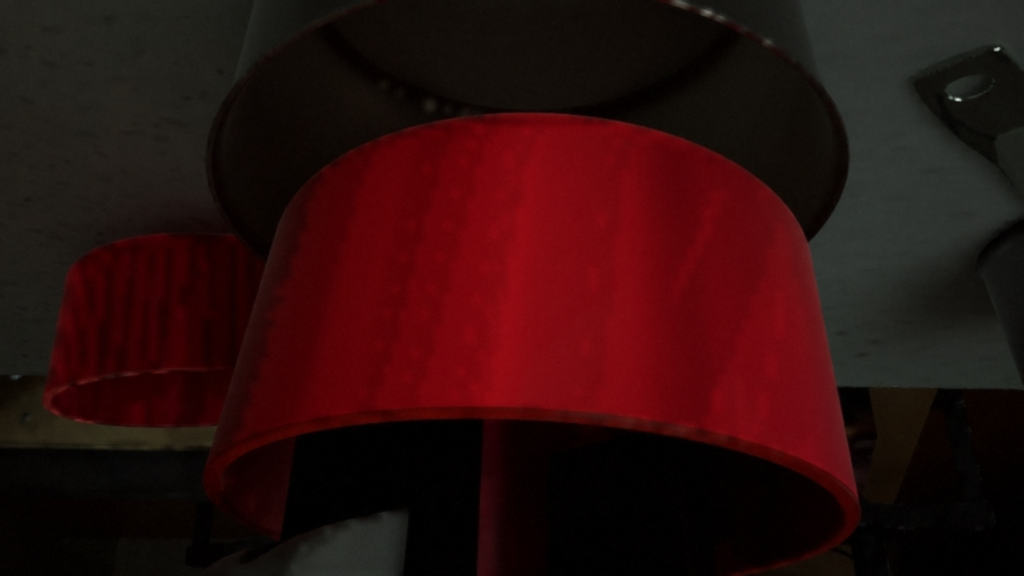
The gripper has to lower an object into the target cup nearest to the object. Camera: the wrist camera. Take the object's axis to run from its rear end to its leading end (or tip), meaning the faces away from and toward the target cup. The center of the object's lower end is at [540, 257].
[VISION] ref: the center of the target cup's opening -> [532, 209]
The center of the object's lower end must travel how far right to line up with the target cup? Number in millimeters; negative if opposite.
-1.0
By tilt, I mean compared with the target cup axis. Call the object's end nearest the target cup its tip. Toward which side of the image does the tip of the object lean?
Right
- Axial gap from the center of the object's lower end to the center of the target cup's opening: 7.6 mm
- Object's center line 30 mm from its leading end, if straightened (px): [544, 477]
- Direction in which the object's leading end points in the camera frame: [0.06, -0.88, 0.47]
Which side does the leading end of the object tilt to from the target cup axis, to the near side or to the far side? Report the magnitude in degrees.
Far side, 2.1 deg
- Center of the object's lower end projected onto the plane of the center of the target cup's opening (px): [539, 208]
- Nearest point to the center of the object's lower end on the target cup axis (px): [532, 258]
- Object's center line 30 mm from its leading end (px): [529, 475]
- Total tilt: 4.0 deg
